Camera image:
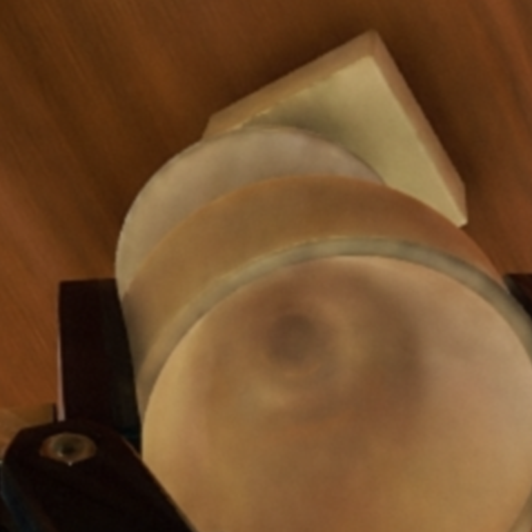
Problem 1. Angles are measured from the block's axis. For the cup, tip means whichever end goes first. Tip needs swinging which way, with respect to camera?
Toward the camera.

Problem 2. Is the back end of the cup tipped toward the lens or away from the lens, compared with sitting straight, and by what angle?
Toward the lens, 7°

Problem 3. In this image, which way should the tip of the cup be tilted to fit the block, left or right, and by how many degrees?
Right, 13 degrees

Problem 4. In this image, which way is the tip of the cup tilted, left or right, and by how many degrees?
Left, 13 degrees

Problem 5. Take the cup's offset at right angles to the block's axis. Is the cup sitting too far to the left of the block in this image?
Yes

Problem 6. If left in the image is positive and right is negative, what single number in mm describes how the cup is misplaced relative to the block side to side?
+8 mm

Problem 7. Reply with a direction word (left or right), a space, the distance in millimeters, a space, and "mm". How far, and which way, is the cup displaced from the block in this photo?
left 8 mm

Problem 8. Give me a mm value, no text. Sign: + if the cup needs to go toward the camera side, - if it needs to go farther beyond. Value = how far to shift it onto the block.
10
